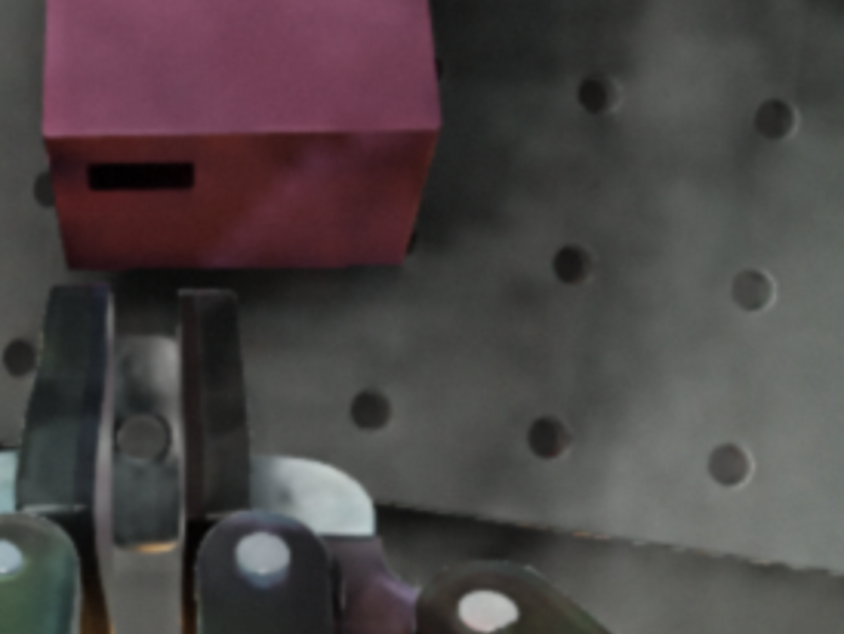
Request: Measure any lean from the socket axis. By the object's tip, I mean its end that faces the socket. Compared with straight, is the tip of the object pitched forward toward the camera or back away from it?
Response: The tip is pitched forward toward the camera.
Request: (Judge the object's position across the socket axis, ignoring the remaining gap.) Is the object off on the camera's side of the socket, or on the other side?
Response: the other side
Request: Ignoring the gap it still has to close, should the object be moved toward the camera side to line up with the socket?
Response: Yes
